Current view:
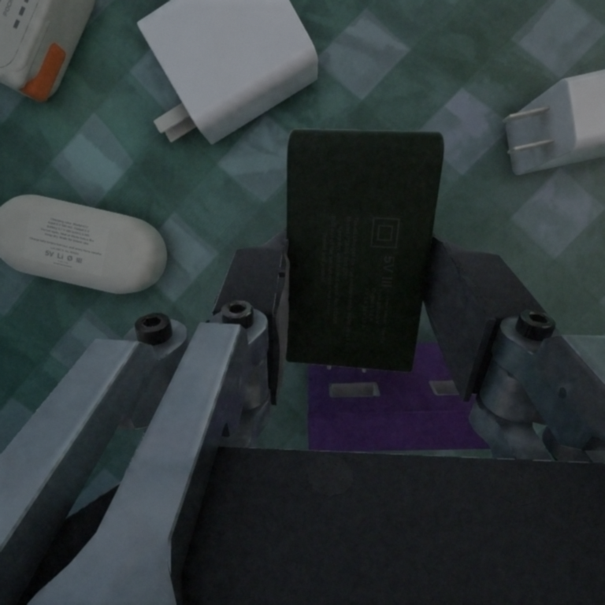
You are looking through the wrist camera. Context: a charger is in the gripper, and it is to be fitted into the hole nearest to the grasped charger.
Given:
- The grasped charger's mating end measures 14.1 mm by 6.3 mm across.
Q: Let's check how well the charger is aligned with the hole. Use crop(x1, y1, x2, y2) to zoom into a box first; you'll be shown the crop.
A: crop(240, 200, 450, 410)
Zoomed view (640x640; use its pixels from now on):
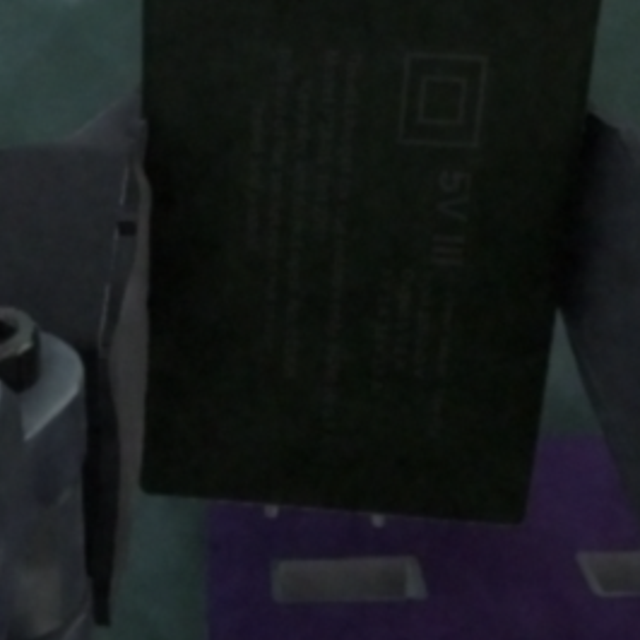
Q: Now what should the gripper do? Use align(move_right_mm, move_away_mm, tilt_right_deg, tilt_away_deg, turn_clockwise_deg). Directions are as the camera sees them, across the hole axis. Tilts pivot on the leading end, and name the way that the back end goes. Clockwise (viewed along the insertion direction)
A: align(2.7, -2.6, -3, 0, -7)
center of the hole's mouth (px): (346, 578)
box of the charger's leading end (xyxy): [264, 492, 384, 529]
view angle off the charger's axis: 59 degrees
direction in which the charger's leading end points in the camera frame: [-0.02, 0.93, 0.38]
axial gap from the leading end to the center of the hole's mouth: 7.8 mm
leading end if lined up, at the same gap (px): (347, 522)
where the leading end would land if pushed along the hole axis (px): (324, 565)
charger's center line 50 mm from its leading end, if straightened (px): (327, 98)
